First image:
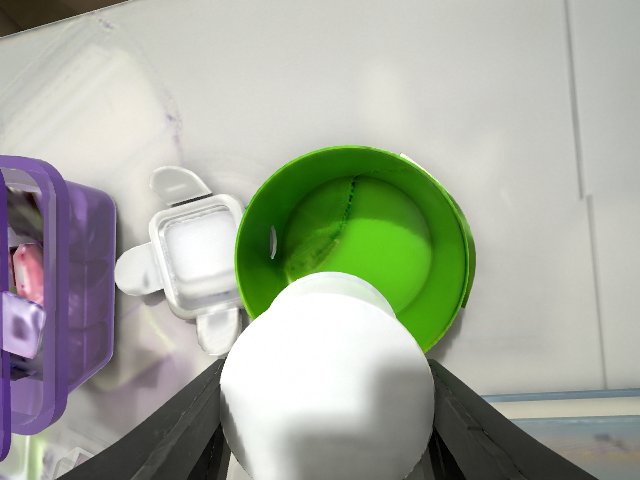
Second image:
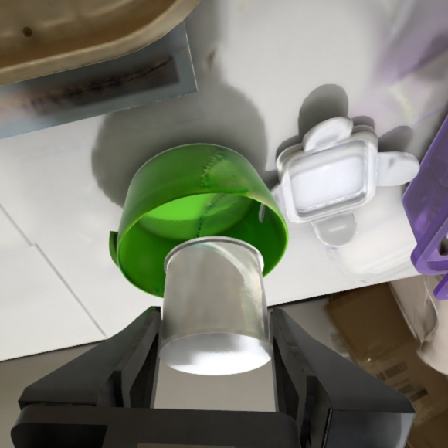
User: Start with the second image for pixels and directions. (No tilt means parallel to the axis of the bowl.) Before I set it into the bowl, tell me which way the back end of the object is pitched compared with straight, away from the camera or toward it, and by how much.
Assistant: Away from the camera by 3°
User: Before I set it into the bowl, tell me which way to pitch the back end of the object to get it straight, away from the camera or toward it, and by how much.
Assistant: Toward the camera by 3°
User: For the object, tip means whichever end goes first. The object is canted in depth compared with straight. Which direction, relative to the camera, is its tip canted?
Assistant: Toward the camera
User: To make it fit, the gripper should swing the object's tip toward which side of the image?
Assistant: Left
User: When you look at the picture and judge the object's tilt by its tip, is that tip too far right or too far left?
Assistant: The tip is too far right.
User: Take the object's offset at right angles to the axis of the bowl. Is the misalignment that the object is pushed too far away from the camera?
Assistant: No
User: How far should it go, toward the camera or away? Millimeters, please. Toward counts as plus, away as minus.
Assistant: -23.2 mm
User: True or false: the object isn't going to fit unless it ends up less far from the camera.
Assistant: False
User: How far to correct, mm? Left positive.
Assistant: 3.9 mm
